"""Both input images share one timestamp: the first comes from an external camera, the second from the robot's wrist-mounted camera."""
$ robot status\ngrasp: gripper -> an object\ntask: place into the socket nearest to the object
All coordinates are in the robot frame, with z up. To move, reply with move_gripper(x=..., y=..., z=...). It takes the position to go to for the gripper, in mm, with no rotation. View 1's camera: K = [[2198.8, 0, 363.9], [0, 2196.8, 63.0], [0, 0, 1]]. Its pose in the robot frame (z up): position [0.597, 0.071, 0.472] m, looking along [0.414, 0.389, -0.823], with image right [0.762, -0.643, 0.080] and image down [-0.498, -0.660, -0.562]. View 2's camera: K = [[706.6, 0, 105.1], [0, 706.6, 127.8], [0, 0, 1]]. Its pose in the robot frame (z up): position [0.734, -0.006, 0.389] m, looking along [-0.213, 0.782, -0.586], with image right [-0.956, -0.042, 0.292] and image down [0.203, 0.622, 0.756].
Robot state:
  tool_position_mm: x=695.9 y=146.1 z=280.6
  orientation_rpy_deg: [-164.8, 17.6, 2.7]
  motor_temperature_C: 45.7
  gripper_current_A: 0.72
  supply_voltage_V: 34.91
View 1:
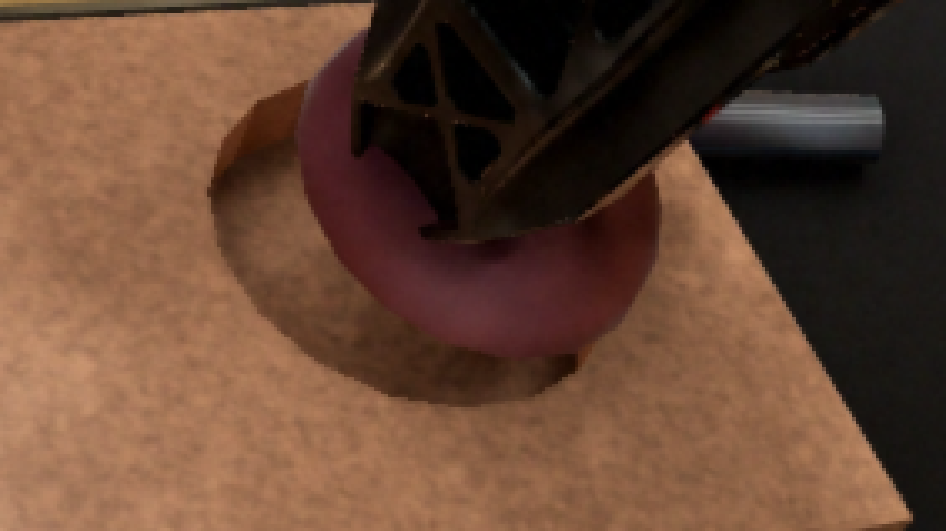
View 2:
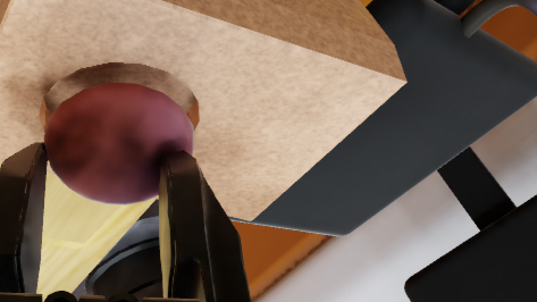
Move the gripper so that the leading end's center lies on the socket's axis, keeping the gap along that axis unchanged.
move_gripper(x=695.6, y=149.5, z=280.7)
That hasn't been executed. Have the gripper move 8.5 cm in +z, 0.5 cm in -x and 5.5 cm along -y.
move_gripper(x=690.9, y=91.1, z=365.6)
